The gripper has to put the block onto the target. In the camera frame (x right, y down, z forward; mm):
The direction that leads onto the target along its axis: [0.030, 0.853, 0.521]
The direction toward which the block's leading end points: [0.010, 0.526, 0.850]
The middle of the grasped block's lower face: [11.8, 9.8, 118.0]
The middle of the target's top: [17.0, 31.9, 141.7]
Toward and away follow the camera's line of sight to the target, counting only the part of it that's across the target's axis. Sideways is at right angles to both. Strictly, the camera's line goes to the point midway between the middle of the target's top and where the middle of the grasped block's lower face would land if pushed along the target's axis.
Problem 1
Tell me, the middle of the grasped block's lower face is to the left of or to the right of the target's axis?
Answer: left

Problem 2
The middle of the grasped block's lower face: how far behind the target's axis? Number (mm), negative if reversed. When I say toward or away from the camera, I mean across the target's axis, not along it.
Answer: -9

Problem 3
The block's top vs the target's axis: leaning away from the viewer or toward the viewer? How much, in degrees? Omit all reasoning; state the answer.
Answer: 26.6 degrees toward

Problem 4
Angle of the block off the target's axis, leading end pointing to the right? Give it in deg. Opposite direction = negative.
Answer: -4.0
